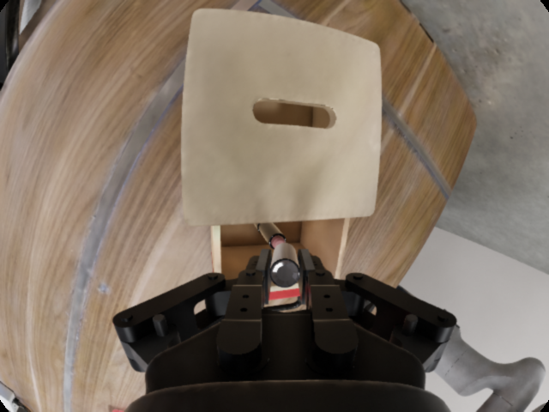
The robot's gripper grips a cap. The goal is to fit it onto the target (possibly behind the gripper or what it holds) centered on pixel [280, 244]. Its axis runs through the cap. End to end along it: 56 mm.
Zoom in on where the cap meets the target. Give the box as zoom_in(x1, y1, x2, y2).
zoom_in(230, 200, 330, 300)
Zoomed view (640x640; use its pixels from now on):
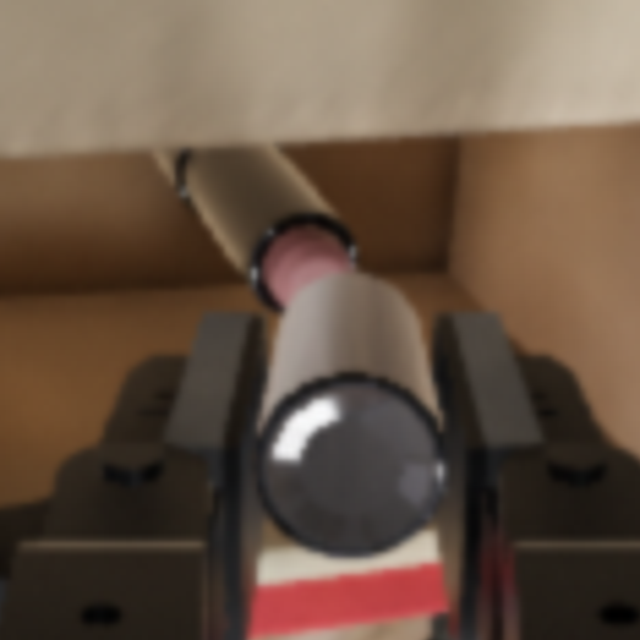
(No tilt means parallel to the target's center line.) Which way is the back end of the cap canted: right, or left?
It's canted left.
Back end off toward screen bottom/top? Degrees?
Toward screen top, 13.8°
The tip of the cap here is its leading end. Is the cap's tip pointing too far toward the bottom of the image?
Yes
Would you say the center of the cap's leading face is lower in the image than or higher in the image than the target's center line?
lower
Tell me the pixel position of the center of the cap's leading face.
(348, 343)
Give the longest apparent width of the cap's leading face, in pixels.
145 px
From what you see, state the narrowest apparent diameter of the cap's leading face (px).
139 px
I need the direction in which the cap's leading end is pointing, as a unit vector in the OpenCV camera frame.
[0.04, 0.00, 1.00]
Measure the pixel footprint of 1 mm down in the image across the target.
6.7
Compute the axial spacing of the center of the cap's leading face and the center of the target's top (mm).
12.5 mm
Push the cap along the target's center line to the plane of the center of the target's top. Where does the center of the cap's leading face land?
(319, 304)
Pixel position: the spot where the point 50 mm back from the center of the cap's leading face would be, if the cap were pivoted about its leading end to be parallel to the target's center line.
(505, 548)
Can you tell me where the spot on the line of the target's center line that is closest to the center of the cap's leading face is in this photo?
(348, 322)
